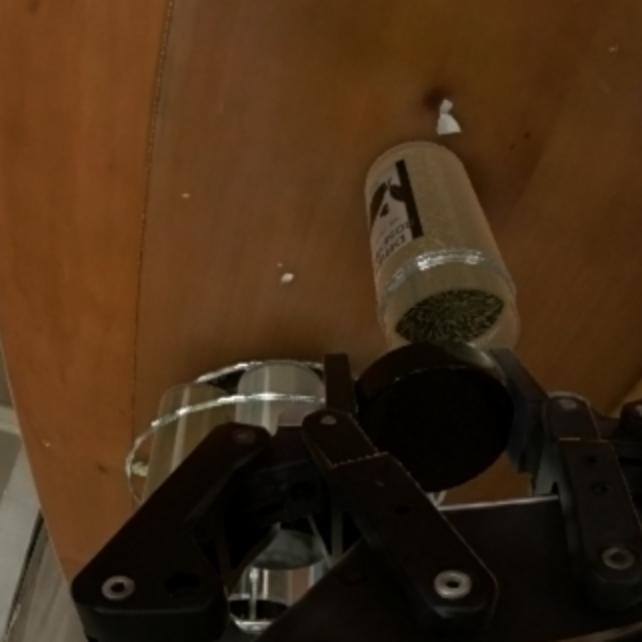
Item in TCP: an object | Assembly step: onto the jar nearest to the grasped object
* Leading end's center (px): [426, 407]
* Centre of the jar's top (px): [454, 338]
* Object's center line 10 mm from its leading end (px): [433, 430]
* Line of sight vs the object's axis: 40°
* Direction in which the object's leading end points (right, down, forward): [-0.05, -0.44, 0.90]
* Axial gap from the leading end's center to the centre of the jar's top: 18.0 mm
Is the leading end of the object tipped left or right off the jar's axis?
Left
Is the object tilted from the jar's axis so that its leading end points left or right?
Left
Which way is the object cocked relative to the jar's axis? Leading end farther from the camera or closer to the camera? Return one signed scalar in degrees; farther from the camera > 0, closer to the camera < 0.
12
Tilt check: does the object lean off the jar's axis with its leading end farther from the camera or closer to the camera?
Farther
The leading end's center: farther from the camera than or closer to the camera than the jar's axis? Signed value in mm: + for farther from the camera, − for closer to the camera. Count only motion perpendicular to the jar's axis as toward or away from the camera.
6.3
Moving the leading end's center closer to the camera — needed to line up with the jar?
Yes
